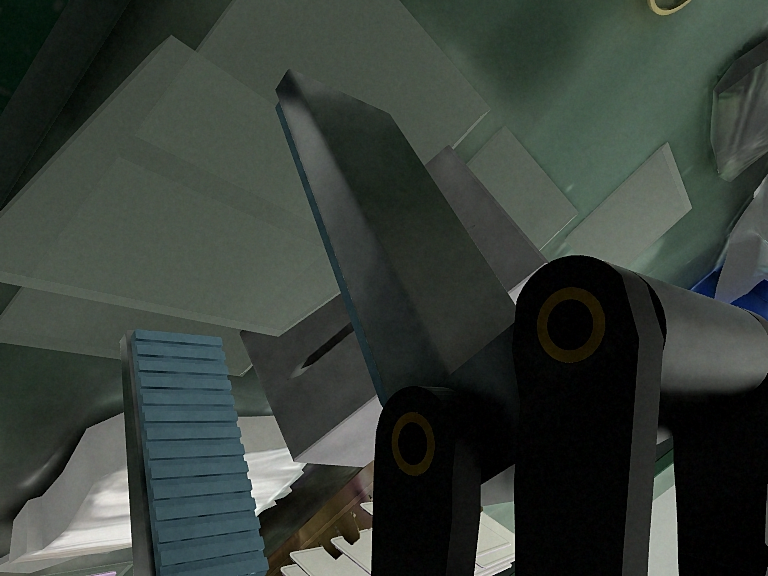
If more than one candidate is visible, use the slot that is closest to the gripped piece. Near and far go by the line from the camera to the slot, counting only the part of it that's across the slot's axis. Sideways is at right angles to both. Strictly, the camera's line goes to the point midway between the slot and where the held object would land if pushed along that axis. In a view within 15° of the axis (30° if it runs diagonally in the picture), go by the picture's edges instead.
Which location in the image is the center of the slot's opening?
(376, 306)
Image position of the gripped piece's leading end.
(355, 282)
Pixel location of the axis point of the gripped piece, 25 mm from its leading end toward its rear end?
(301, 262)
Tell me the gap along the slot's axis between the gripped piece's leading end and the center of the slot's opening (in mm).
12.4
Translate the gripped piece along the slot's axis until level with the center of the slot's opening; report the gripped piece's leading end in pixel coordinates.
(376, 294)
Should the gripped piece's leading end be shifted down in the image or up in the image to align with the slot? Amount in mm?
3.1 mm down
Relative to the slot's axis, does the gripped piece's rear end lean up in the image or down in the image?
Down
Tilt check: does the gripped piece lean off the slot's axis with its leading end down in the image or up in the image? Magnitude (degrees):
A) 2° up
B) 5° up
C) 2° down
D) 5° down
B
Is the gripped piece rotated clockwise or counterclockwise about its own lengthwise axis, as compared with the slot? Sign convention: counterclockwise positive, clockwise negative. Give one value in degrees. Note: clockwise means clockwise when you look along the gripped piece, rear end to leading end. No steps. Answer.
-8
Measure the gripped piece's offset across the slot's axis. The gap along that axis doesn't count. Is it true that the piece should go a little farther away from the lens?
No
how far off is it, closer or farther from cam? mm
farther, 2.3 mm
